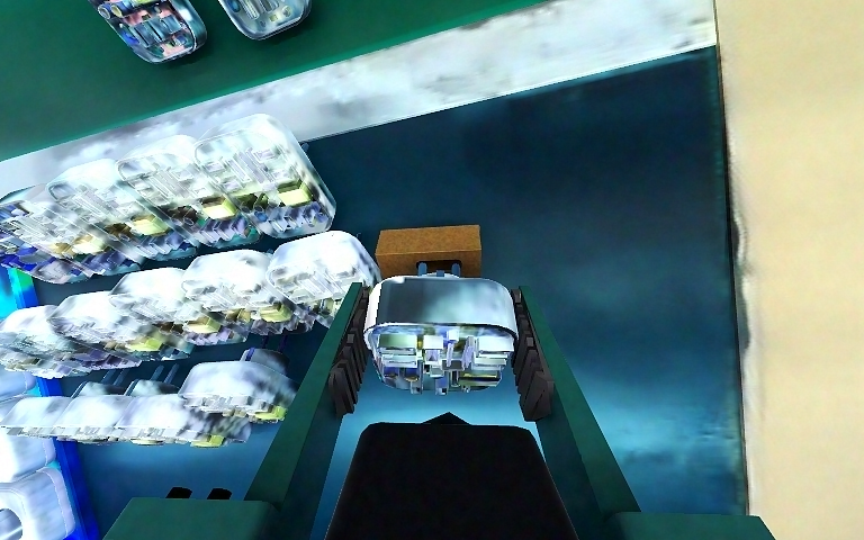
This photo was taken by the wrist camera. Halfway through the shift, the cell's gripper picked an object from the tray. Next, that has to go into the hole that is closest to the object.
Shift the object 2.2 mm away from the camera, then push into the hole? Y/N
No. Swing the object's back end 7° toward the camera, pivoting on its leading end. Turn it 7° counterclockwise, as seen from its back end. Then make that move, and push it straight in.
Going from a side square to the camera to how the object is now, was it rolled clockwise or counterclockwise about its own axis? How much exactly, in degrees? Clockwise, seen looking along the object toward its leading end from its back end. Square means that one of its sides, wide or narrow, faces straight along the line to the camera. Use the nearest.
Clockwise, 2°
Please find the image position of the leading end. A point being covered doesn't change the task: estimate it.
x=439, y=264
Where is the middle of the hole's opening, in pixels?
x=438, y=265
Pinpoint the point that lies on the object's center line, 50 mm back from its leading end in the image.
x=438, y=346
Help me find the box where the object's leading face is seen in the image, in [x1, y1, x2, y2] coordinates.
[419, 261, 459, 267]
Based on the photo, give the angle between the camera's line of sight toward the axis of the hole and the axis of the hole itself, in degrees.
45°
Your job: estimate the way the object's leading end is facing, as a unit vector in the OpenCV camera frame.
[0.02, -0.79, 0.61]
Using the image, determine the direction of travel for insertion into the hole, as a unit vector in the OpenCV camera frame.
[0.04, -0.71, 0.70]
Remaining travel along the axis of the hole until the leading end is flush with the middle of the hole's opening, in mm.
1.1 mm
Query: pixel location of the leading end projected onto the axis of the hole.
x=438, y=266
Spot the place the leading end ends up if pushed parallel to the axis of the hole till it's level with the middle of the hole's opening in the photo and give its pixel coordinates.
x=439, y=262
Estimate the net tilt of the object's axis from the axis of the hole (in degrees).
7°
